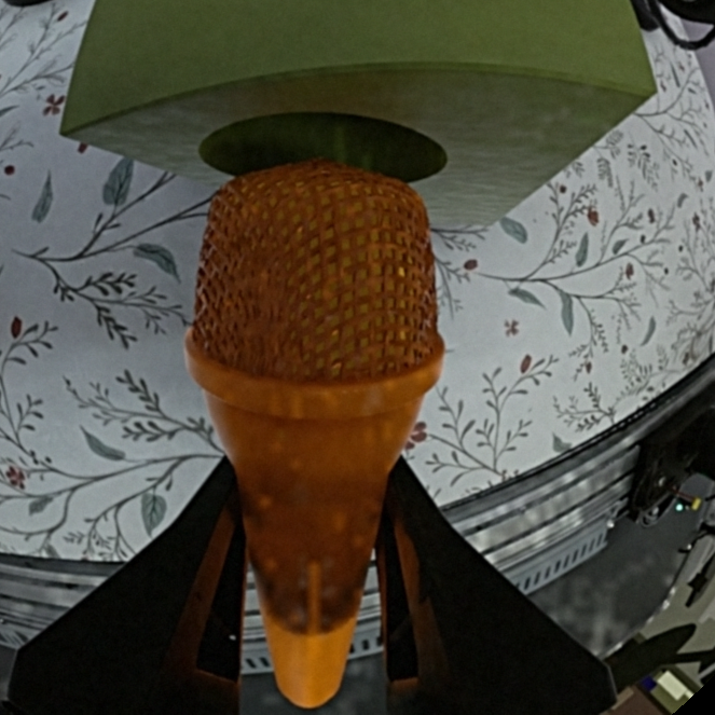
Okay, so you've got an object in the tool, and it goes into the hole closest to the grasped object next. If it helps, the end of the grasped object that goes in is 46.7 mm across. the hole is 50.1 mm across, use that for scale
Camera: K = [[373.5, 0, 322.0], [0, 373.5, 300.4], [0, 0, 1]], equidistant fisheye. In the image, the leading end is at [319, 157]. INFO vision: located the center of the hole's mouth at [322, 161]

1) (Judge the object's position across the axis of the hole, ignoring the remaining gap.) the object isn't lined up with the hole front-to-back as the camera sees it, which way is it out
forward, toward the camera
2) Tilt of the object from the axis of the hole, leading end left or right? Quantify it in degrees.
Left, 0.6°
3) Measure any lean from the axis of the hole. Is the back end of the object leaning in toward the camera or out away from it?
away
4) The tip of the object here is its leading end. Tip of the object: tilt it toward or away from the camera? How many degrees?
Away, 9.2°
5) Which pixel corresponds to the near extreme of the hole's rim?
[325, 111]
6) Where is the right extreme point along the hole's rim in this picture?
[441, 171]
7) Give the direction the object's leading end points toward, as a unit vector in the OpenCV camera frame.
[0.03, -0.97, -0.24]
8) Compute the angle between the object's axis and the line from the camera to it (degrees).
81.7°
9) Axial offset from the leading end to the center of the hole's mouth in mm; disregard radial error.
1.7 mm
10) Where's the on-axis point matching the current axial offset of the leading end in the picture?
[322, 169]
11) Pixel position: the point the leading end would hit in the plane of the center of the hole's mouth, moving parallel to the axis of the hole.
[319, 148]
